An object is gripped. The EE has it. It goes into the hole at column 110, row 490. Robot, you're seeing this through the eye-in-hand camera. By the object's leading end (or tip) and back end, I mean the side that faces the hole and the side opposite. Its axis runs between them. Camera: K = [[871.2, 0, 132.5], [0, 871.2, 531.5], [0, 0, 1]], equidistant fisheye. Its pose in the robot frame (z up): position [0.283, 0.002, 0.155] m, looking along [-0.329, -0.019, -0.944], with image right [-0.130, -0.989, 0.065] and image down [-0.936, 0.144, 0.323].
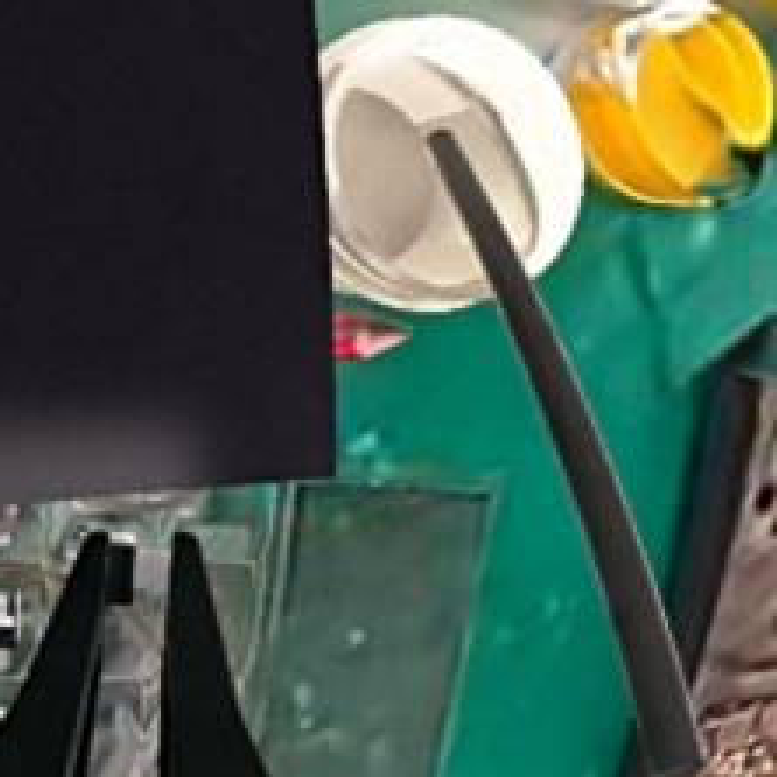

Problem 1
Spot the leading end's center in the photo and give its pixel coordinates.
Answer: (120, 561)
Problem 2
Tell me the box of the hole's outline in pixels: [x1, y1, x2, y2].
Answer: [55, 422, 168, 556]
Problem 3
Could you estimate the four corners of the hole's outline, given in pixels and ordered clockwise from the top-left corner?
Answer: (61, 422), (168, 428), (157, 556), (55, 551)
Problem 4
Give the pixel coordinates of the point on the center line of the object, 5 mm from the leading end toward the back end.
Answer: (119, 568)
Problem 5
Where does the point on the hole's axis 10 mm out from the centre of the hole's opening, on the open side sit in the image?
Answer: (113, 507)
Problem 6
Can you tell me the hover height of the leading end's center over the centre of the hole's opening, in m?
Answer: 0.0122 m
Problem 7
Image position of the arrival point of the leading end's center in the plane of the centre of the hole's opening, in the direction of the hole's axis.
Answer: (117, 537)
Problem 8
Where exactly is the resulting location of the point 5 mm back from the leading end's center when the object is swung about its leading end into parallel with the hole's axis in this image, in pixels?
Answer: (122, 573)
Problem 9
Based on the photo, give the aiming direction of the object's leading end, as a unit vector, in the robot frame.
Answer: [-0.16, -0.06, -0.98]
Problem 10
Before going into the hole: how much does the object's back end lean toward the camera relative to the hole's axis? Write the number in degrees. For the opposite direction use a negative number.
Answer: 9
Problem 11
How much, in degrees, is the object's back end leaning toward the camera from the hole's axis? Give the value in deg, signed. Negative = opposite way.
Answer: 9
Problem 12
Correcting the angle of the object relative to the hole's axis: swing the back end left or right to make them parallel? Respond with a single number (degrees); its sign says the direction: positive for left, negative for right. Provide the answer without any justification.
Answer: -3
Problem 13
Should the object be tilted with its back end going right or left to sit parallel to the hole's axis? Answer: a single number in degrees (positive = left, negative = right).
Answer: -3
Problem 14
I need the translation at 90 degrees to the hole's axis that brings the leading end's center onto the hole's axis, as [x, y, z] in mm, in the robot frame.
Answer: [8.6, -0.1, 0.0]
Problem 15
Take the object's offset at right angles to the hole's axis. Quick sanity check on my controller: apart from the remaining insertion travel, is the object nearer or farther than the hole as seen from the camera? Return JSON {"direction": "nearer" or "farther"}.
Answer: {"direction": "farther"}
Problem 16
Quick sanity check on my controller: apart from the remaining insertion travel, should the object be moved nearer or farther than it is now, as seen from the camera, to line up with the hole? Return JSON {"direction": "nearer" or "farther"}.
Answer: {"direction": "nearer"}
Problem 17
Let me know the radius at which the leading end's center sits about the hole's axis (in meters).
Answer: 0.0086 m
